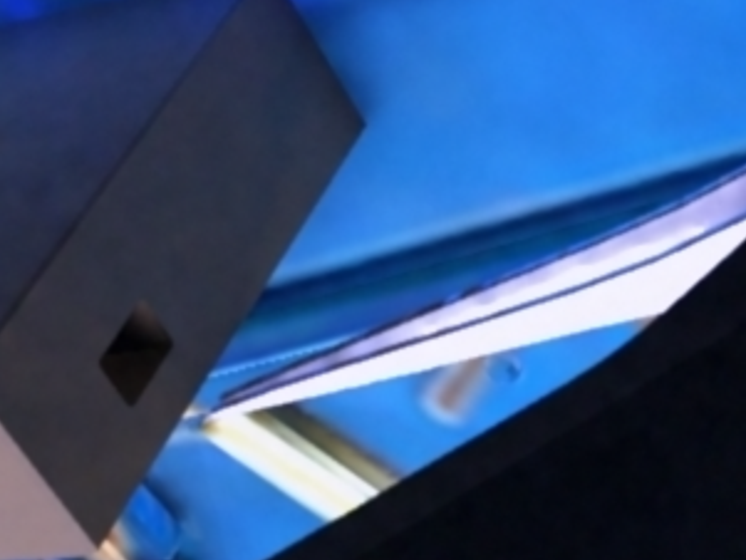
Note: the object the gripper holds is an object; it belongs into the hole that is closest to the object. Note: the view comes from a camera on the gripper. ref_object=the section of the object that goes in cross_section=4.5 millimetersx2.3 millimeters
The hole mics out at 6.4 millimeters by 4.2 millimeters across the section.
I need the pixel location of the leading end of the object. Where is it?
(218, 405)
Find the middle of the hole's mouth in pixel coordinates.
(136, 353)
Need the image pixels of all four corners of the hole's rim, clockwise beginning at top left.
(142, 296), (175, 343), (131, 410), (96, 363)
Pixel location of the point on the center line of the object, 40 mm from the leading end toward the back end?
(706, 244)
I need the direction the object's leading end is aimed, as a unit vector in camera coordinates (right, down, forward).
[-0.78, 0.26, 0.57]
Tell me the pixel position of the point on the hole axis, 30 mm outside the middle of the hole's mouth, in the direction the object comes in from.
(521, 303)
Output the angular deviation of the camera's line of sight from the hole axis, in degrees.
48°
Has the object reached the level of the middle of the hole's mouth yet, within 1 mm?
Yes
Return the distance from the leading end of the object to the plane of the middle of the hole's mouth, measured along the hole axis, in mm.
0.4 mm
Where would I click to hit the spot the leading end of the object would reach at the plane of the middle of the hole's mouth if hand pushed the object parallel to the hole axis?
(214, 405)
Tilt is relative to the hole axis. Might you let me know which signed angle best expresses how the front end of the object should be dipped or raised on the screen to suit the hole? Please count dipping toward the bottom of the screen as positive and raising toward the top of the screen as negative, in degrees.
-9°
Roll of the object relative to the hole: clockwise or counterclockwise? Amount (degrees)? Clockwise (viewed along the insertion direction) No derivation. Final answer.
Clockwise, 2°
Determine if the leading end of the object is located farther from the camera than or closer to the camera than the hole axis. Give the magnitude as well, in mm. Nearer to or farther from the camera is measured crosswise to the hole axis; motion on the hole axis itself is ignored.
Farther, 7.0 mm
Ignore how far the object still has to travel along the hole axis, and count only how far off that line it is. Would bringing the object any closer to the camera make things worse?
No
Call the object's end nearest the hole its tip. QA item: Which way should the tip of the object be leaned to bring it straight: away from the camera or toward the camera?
The tip should be leaned 3° toward the camera.
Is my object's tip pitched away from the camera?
Yes.
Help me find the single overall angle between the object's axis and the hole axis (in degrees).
9°
